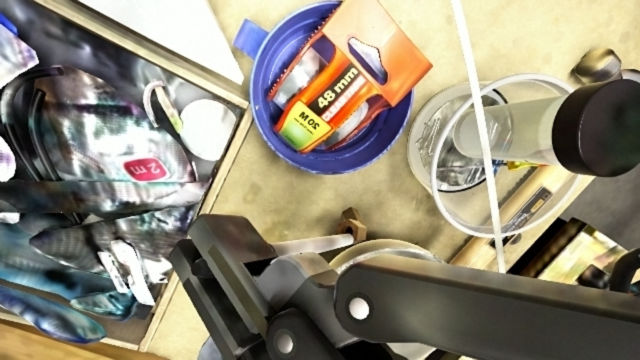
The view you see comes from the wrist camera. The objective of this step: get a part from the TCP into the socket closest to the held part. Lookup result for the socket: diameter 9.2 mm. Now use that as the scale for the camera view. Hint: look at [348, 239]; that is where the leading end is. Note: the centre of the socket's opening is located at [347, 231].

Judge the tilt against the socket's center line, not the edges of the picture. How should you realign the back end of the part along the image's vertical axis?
Tilt it up
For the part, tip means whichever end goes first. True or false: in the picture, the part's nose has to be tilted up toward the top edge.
False
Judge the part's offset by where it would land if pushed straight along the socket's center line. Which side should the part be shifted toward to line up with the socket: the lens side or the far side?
the far side
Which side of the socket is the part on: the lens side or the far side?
the lens side
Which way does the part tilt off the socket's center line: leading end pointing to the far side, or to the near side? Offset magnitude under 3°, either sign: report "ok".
ok
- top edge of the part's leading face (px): [348, 233]
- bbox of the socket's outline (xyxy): [341, 225, 352, 237]
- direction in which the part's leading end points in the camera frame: [0.38, 0.14, 0.91]
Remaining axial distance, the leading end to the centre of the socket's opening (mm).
Hard to tell at this size: probably 0 to 14 mm. A closer look would settle it.
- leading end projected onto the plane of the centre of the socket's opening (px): [348, 239]
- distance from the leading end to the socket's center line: 5.8 mm
